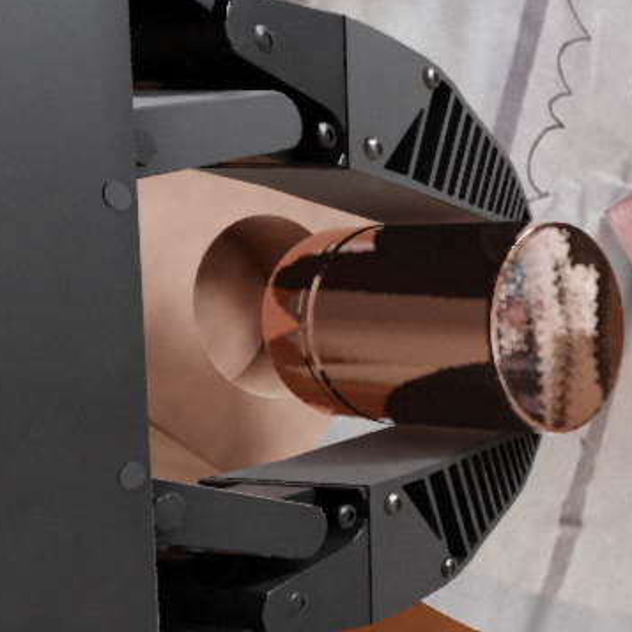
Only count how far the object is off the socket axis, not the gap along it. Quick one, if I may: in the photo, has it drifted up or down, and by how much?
Down, 3.3 mm
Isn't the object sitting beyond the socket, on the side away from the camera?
No
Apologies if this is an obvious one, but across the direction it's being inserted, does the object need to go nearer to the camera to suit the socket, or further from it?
further
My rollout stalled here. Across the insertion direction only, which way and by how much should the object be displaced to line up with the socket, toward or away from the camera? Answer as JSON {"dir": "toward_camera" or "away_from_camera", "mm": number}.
{"dir": "away_from_camera", "mm": 13.9}
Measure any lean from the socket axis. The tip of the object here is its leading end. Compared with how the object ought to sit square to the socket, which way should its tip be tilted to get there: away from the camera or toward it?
Toward it
